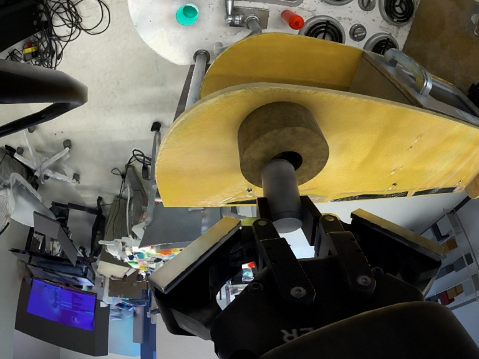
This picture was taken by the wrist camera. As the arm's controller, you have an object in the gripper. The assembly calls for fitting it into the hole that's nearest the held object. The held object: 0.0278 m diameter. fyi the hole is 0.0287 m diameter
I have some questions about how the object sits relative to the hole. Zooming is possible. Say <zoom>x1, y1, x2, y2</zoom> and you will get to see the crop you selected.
<zoom>220, 120, 340, 240</zoom>
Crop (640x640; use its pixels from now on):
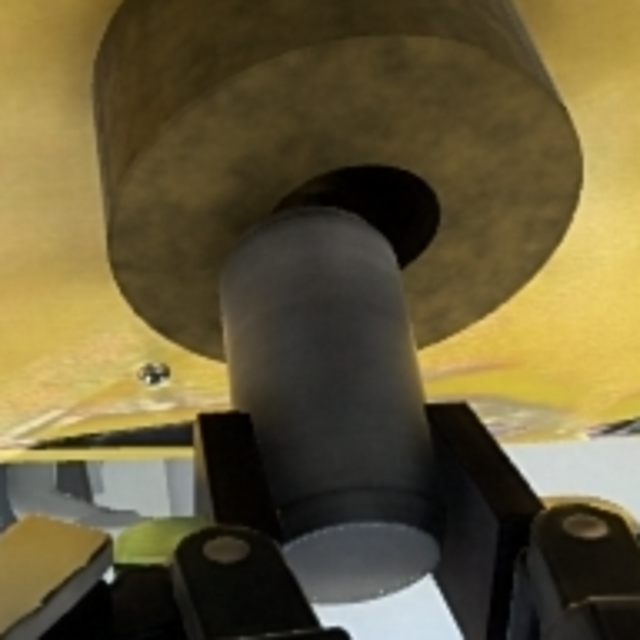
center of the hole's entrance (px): (352, 230)
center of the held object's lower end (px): (305, 258)
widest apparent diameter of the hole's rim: 182 px
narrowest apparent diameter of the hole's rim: 119 px
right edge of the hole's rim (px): (440, 207)
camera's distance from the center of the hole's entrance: 19.3 cm
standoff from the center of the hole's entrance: 2 mm
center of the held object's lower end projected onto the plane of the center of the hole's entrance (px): (302, 248)
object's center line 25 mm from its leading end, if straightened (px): (335, 389)

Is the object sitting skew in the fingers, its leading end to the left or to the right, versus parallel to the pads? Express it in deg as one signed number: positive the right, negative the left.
0

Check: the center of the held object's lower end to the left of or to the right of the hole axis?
left

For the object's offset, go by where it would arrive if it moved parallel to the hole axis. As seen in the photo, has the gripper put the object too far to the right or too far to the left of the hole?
It has put it too far to the left.

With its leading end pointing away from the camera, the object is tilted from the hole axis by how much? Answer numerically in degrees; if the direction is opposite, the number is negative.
2

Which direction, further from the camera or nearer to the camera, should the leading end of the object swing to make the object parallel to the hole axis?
nearer

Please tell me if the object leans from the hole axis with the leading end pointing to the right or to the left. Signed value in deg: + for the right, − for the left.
3

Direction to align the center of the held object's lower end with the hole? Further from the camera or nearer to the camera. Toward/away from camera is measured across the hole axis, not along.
nearer
